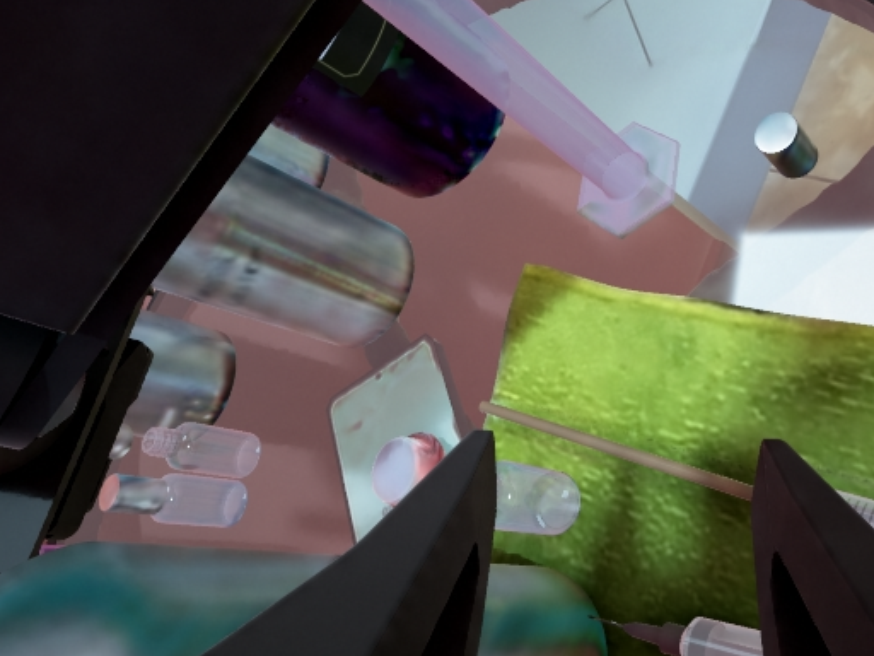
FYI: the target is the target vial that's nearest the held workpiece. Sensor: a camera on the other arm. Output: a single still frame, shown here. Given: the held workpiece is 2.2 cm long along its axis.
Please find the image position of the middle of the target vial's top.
[149, 440]
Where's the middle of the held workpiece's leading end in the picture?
[117, 441]
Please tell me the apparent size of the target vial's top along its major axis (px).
28 px
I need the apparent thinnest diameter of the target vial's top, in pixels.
13 px
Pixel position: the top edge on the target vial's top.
[153, 427]
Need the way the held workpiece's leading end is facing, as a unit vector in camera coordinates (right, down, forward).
[0.20, 0.33, 0.92]
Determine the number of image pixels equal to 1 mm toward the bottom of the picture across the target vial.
2.2
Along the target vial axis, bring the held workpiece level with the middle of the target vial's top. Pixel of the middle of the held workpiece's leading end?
[154, 447]
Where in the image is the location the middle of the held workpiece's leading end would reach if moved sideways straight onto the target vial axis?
[112, 434]
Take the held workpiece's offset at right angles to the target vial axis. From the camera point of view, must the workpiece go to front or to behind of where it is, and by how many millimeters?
To behind, 6.4 mm
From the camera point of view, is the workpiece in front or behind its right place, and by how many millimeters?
In front, 6.4 mm
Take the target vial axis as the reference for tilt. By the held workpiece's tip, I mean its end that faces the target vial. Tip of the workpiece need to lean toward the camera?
Yes
